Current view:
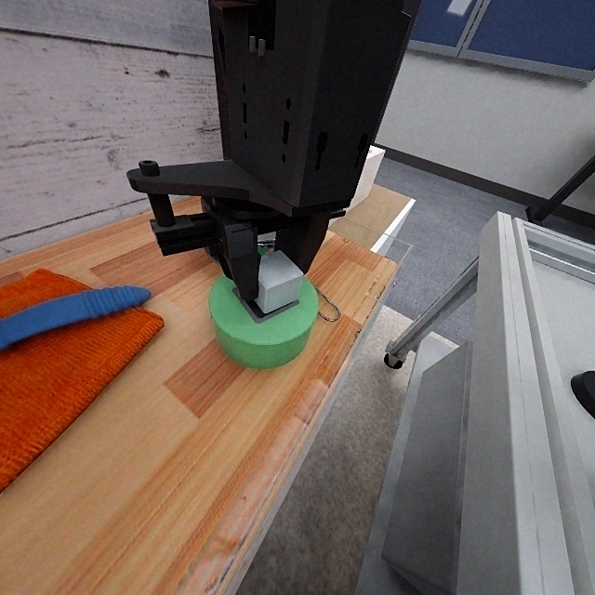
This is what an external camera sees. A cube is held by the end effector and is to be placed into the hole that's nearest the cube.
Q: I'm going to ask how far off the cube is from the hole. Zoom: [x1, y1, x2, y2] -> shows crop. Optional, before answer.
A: [210, 230, 340, 360]
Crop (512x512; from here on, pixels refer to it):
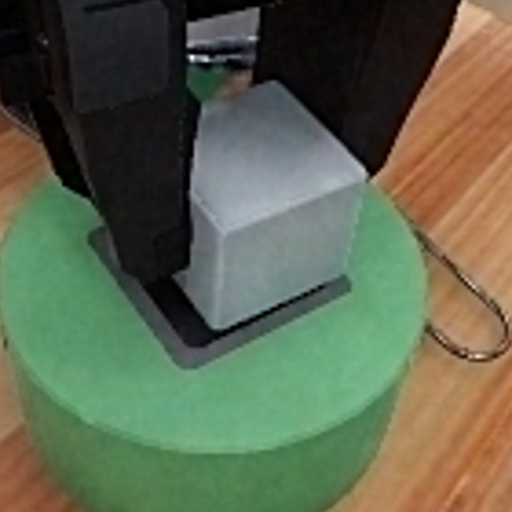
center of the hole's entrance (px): [220, 260]
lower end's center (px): [241, 253]
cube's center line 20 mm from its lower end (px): [252, 162]

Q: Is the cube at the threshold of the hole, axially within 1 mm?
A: yes
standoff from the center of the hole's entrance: 1.0 mm
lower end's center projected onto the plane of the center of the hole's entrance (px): [241, 257]

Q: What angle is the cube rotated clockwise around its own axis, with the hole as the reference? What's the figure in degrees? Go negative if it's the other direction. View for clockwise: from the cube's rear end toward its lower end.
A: +0.8

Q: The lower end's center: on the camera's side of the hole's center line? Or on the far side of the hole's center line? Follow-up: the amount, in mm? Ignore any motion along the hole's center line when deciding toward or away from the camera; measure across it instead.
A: far side, 1.0 mm

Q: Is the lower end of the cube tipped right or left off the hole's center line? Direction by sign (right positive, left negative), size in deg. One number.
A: -1.2
